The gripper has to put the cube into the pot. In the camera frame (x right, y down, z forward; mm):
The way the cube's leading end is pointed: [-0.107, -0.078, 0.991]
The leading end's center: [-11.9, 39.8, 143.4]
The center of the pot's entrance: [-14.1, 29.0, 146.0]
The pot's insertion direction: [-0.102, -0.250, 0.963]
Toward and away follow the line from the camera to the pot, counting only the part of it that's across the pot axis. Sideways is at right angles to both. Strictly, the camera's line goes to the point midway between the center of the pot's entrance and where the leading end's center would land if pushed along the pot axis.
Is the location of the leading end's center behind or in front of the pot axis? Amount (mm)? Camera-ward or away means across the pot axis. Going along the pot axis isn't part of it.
behind, 9.8 mm

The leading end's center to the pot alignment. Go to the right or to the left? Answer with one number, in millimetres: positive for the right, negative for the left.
-1.6

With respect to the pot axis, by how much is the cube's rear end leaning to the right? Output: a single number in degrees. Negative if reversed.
0.5

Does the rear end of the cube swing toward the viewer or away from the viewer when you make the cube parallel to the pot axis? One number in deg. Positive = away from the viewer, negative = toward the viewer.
10.0
